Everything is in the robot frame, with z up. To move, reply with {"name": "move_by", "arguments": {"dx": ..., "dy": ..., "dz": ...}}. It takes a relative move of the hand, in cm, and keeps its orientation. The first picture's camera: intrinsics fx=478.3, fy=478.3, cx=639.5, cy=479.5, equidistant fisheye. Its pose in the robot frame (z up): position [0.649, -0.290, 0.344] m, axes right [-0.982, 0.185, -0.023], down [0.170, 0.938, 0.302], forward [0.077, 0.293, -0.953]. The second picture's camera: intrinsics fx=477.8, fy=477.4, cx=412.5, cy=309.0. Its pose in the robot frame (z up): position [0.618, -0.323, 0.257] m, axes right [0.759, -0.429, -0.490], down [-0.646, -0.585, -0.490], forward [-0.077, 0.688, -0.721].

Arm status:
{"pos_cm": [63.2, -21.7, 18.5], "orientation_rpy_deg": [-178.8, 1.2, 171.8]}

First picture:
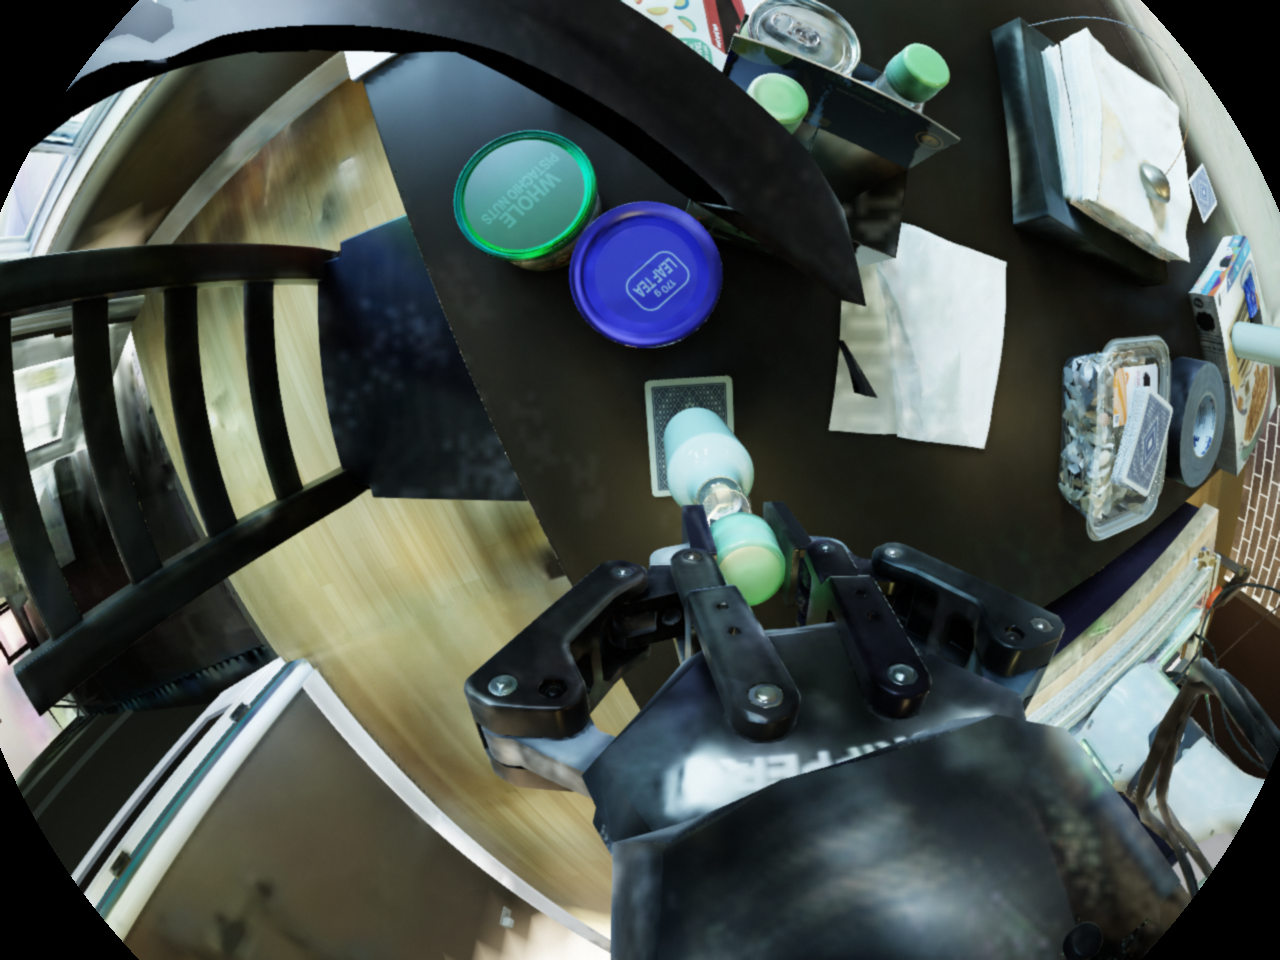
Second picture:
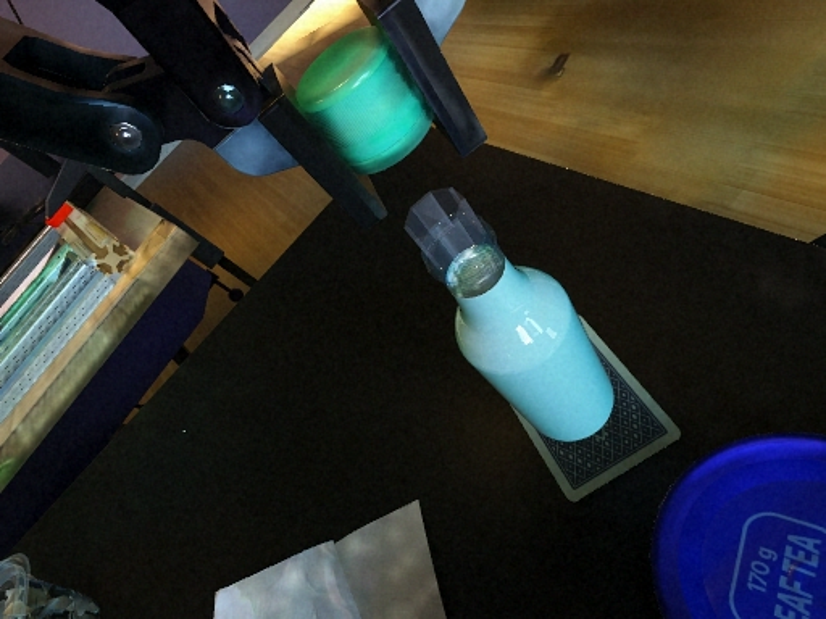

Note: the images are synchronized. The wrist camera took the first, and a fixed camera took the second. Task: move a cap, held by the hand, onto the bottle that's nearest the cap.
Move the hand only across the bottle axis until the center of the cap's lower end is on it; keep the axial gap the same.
{"name": "move_by", "arguments": {"dx": -0.2, "dy": 0.6, "dz": 0.0}}

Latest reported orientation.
[-178.8, 1.2, 171.8]
